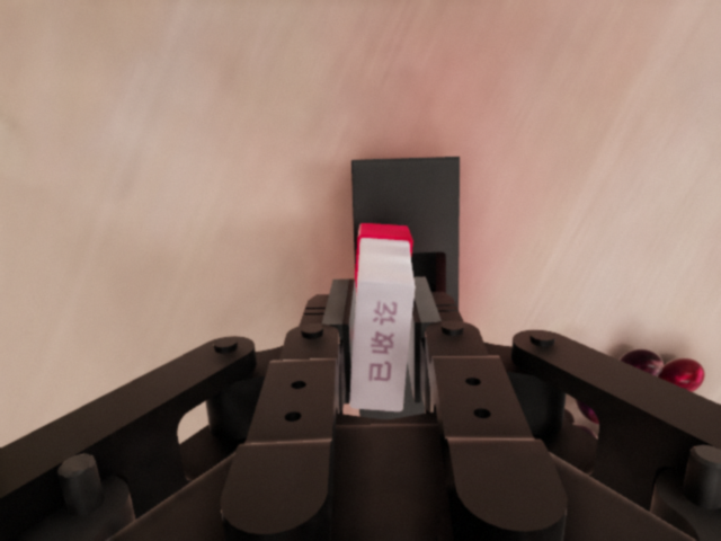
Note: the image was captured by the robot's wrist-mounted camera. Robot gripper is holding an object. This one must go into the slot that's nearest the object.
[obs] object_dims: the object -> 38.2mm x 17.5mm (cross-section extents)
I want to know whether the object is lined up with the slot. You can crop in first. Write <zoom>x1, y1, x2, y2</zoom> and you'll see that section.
<zoom>230, 100, 560, 430</zoom>
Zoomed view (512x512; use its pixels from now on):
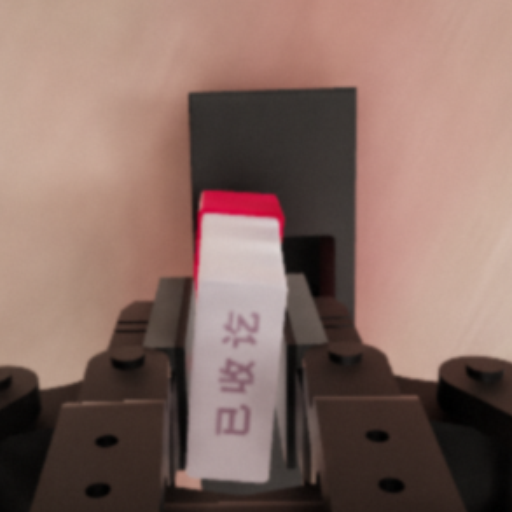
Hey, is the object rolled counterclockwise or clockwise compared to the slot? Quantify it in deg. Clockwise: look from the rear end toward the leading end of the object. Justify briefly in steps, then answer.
Across its leading end, its midline runs from [195, 268] to [269, 274]
Matched to the slot, that would run from [195, 272] to [269, 270]
So it's rolled about 6° clockwise
Final answer: 6° clockwise
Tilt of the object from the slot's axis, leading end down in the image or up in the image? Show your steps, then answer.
Leading end at [232, 271]
50 mm back along its center line: [234, 351]
If it were straight, that would be at [236, 329]
The difference has a component of 22.5 px down in the image
At about 5.59 px/mm, that's 22.5 / 5.59 = 4.0 mm
Its rear end leans asin(4.0 / 50) = 5° that way, so its leading end points up in the image
Final answer: up
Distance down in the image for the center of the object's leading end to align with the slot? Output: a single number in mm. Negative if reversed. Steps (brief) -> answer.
Leading end at [232, 271], slot at [294, 318]
Gap along the axis ≈ 3.4 mm
Pushed straight in, it lands at [232, 268]
Its miss has a component of 49.5 px up in the image
Scale that way ≈ 4.06 px/mm
Offset = 49.5 / 4.06 = 12.2 mm
Final answer: +12.2
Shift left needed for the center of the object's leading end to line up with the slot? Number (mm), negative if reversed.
-15.0
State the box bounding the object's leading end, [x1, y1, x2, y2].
[189, 188, 277, 349]
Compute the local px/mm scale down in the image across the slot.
4.0
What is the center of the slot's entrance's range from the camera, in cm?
19.1 cm
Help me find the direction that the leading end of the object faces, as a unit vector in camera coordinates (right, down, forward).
[0.03, -0.27, 0.96]
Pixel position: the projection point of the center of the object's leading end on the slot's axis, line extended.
[295, 322]
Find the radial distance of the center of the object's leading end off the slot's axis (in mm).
19.3
